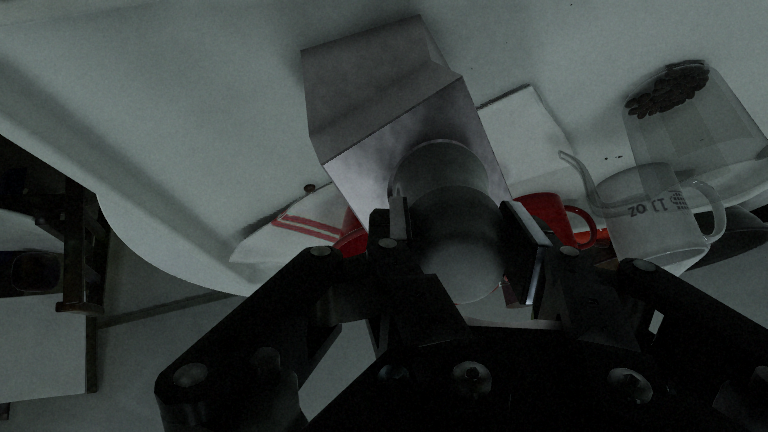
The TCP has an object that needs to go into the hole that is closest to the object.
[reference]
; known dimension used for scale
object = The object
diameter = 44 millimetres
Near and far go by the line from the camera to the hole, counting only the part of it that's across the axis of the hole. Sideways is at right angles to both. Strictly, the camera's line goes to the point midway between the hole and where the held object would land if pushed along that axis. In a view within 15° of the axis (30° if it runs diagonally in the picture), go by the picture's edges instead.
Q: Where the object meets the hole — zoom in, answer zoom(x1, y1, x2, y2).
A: zoom(330, 80, 620, 370)
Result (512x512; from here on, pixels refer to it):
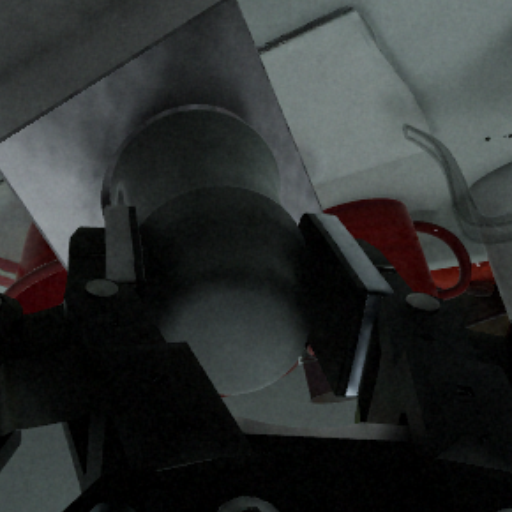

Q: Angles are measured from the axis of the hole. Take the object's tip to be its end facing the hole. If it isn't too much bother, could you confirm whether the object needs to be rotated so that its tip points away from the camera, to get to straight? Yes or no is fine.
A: No

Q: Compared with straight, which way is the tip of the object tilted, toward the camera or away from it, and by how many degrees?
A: Away from the camera, 12.3°

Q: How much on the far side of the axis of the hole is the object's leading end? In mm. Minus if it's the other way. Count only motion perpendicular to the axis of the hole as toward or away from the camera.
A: -3.9

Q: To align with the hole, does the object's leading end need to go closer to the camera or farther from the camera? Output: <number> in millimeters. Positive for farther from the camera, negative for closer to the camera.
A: 3.9

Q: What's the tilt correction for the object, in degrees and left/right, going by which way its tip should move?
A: 10.6° left
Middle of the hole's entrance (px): (184, 188)
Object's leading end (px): (193, 189)
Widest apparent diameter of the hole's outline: 176 px
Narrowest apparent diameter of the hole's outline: 145 px
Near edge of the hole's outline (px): (133, 130)
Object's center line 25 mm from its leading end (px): (205, 231)
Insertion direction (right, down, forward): [-0.27, -0.47, 0.84]
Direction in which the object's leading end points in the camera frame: [0.01, -0.45, 0.89]
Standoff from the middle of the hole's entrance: 9.1 mm
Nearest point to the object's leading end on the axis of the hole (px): (197, 202)
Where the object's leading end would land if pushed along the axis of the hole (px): (181, 175)
